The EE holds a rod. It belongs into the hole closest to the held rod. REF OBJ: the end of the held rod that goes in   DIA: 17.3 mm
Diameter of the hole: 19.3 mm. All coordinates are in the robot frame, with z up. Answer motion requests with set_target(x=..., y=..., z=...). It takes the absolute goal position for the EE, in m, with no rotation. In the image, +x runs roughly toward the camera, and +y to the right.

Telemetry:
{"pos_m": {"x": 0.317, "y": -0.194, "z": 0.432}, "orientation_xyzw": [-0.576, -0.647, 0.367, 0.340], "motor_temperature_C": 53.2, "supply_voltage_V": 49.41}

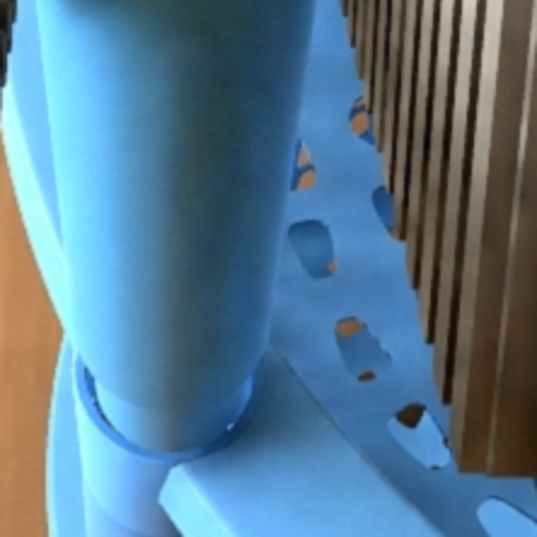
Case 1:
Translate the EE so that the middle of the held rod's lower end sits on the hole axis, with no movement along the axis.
set_target(x=0.315, y=-0.194, z=0.432)
